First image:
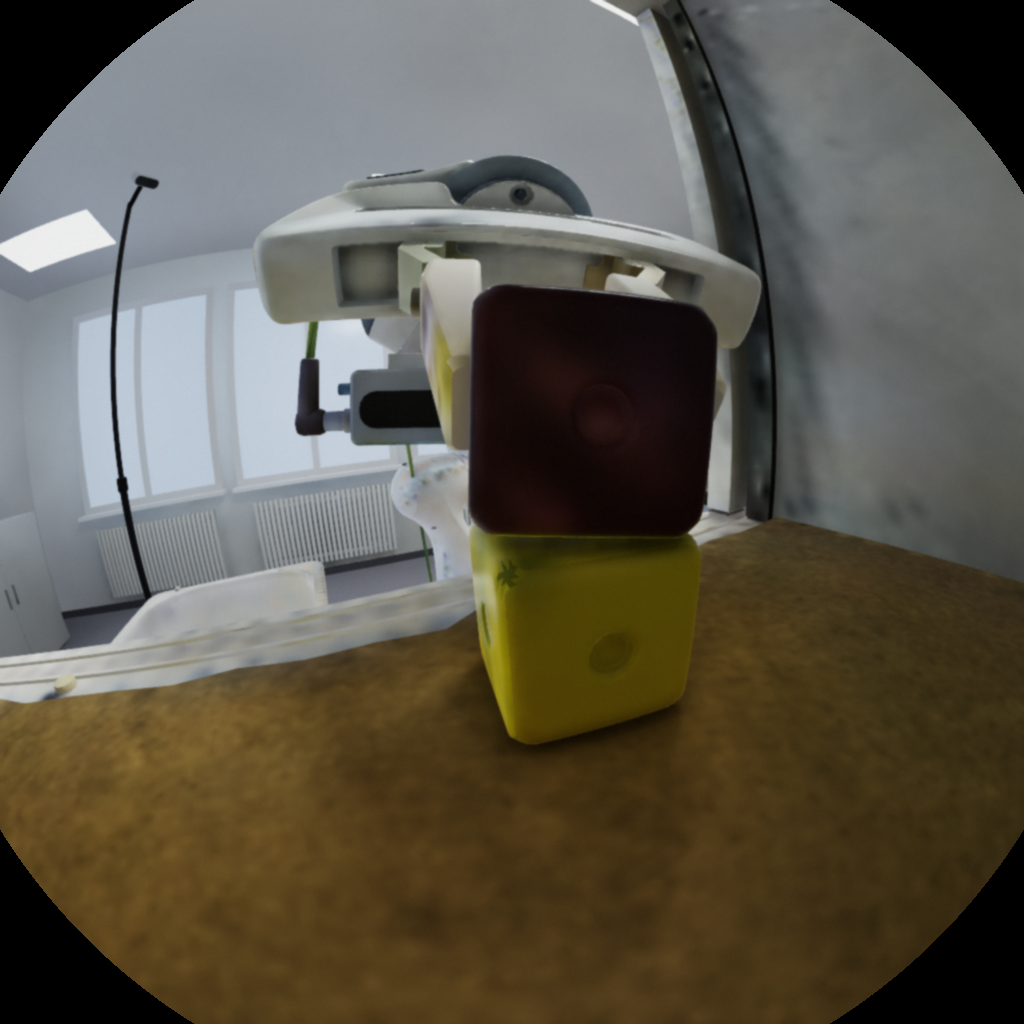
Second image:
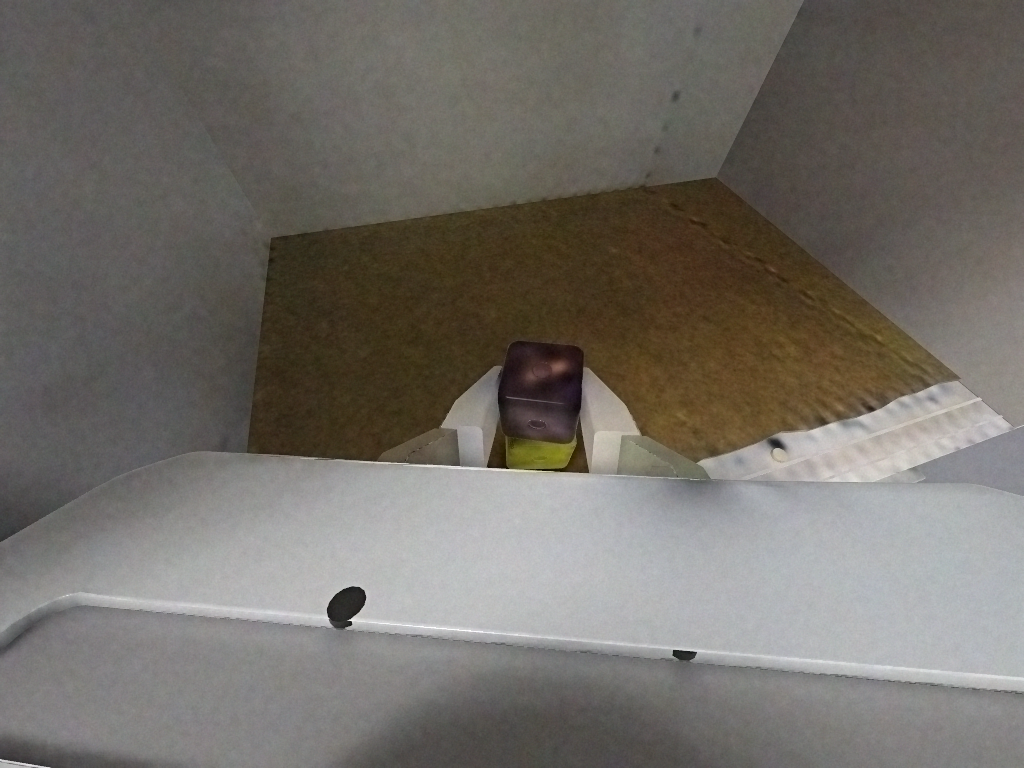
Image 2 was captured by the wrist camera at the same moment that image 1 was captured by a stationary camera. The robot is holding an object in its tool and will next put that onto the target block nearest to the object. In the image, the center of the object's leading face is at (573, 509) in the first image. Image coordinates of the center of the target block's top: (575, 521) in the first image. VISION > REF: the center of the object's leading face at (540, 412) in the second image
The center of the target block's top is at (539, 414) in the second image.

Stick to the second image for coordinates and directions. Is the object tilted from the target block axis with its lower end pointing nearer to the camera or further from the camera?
nearer
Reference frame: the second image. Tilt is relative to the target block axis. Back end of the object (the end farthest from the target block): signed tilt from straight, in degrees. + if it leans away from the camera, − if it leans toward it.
2.2°
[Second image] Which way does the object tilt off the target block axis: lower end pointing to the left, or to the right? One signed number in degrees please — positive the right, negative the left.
4.3
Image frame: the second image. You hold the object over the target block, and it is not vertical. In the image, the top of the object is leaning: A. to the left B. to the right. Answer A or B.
A
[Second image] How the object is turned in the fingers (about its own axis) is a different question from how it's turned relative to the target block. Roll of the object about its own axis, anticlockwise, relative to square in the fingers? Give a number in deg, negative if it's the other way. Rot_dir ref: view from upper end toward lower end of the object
-5.2
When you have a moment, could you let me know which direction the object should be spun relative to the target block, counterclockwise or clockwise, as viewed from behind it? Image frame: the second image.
Counterclockwise
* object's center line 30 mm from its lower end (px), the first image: (581, 342)
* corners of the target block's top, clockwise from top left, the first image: (471, 510), (614, 497), (705, 535), (505, 564)
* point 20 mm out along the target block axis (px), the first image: (572, 411)
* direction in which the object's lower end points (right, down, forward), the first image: [-0.03, 0.96, 0.27]
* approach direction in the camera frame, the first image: [0.05, 0.97, 0.24]
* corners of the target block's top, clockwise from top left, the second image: (506, 388), (567, 386), (576, 443), (509, 445)
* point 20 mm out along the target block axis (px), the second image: (543, 394)
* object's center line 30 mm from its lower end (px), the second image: (542, 377)
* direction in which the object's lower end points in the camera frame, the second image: [0.05, 0.59, 0.80]
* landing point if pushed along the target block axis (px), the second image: (540, 414)
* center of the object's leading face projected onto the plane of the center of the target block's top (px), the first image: (573, 522)
